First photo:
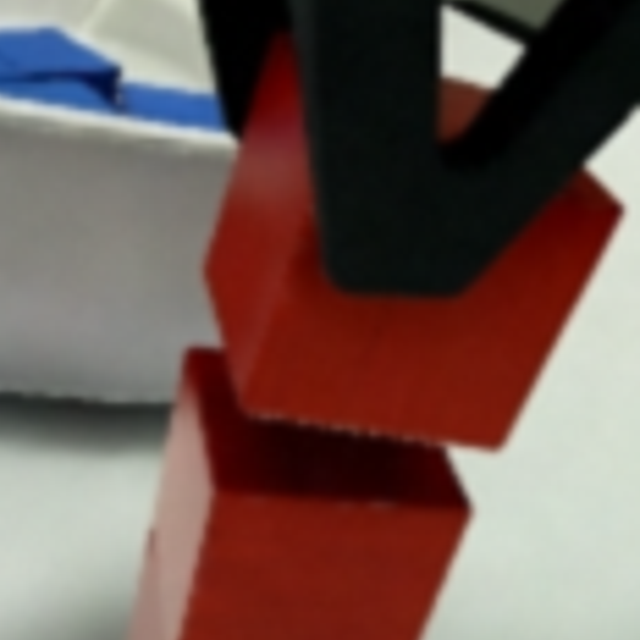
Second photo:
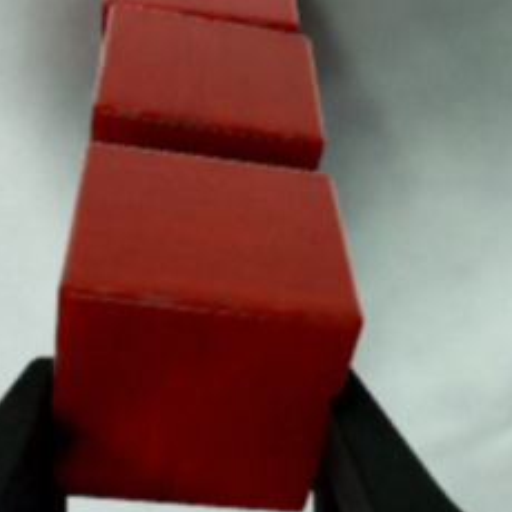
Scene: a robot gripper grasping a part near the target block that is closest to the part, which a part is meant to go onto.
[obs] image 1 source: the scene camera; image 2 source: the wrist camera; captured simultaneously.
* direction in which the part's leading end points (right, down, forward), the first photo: [-0.31, 0.77, 0.56]
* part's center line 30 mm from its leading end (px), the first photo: (438, 120)
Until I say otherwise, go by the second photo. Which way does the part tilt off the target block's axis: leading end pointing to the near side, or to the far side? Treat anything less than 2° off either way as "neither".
far side
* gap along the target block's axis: 9.0 mm
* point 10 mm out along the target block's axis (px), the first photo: (344, 351)
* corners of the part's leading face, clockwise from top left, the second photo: (85, 137), (333, 171), (286, 355), (72, 334)
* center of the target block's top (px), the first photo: (324, 420)
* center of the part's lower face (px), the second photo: (195, 257)
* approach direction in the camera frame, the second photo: [-0.04, -0.69, 0.72]
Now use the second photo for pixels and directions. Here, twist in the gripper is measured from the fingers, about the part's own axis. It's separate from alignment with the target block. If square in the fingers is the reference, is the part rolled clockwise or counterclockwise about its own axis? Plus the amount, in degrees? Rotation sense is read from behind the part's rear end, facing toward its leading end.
clockwise, 8°
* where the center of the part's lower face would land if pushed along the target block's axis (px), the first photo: (325, 421)
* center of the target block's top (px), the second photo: (194, 217)
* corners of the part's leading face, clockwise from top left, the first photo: (199, 271), (425, 316), (503, 458), (238, 417)
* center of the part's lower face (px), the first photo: (343, 360)
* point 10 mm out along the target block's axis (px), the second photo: (193, 262)
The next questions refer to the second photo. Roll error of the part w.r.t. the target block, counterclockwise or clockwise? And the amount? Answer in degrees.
counterclockwise, 1°
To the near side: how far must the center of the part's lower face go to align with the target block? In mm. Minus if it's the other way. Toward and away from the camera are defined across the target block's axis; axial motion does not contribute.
-0.1
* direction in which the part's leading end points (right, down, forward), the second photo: [-0.06, -0.63, 0.77]
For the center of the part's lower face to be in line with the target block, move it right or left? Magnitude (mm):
left, 0.2 mm
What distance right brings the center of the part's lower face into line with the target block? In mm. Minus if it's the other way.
-0.2
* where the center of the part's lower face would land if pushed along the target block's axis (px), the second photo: (196, 217)
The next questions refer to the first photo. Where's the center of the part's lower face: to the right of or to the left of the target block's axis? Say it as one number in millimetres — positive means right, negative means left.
0.2
